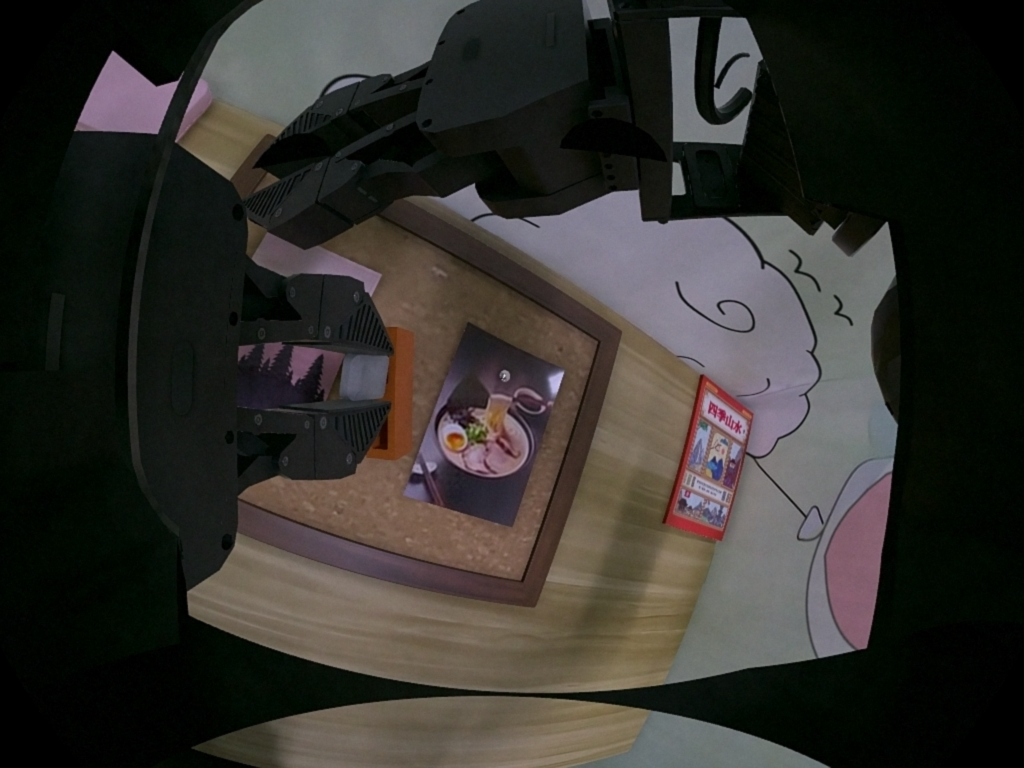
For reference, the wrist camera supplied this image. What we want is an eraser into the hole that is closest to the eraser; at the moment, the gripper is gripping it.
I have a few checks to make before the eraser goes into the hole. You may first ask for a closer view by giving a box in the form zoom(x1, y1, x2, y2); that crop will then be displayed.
zoom(310, 320, 430, 440)
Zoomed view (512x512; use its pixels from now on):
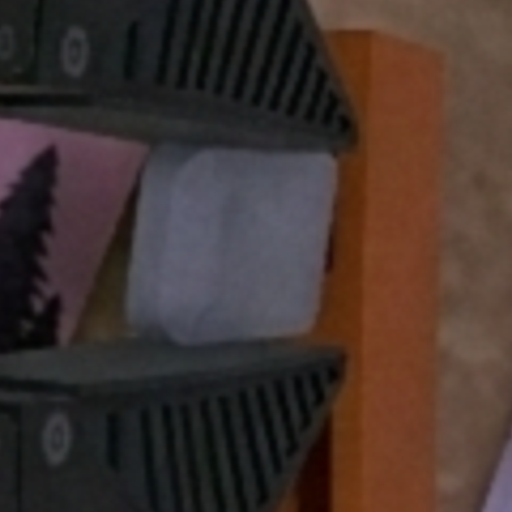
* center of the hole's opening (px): [300, 176]
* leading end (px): [300, 238]
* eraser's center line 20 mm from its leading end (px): [241, 241]
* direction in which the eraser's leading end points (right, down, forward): [0.06, -0.03, 1.00]
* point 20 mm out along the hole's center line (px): [240, 171]
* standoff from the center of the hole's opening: 0.2 mm
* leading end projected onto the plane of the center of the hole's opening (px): [300, 238]
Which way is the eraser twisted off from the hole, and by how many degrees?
Clockwise, 8°
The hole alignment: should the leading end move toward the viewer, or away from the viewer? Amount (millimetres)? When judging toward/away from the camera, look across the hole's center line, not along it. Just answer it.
0.4 mm away
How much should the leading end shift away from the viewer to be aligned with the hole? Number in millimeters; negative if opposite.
0.4
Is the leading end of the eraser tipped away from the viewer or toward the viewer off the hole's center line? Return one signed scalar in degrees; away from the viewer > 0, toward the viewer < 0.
1
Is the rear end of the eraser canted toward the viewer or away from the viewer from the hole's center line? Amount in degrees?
1° toward
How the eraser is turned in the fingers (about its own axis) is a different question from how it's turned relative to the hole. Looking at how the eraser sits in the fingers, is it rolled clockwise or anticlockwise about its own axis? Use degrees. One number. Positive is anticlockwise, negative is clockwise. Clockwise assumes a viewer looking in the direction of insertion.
-7
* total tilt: 1°
